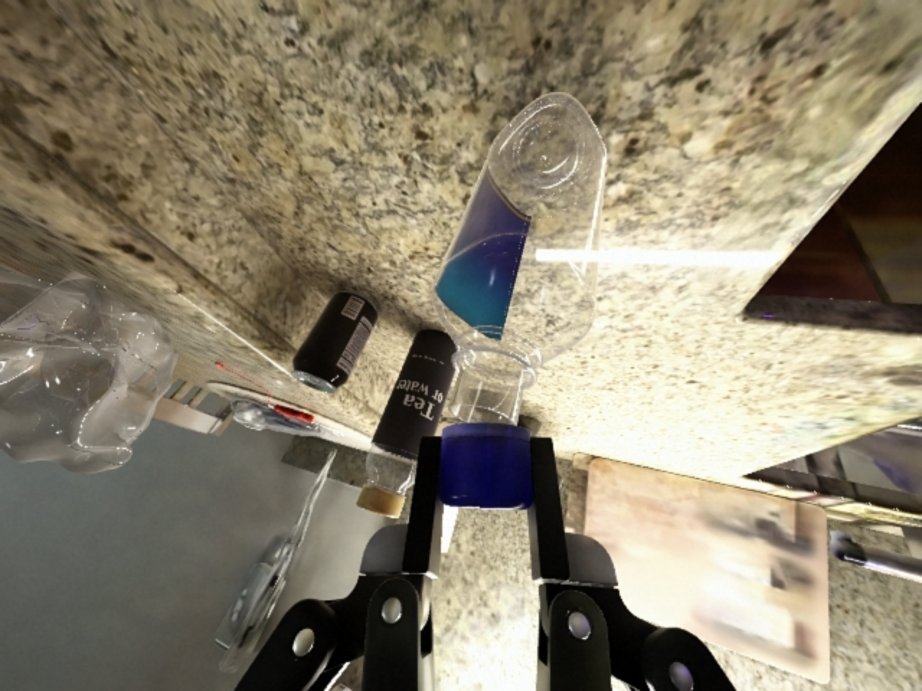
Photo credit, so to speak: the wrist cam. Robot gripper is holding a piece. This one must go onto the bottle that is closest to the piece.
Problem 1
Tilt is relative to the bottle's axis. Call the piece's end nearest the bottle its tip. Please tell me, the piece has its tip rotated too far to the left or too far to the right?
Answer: Too far to the left.
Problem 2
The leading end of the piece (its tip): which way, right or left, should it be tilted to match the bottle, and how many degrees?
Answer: Right, 13°
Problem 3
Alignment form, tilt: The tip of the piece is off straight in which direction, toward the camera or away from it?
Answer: The tip is off straight by 3° toward the camera.
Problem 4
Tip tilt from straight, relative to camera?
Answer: 3° toward the camera.
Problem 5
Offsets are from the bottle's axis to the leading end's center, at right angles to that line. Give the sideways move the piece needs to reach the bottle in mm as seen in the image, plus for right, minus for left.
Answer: -3 mm
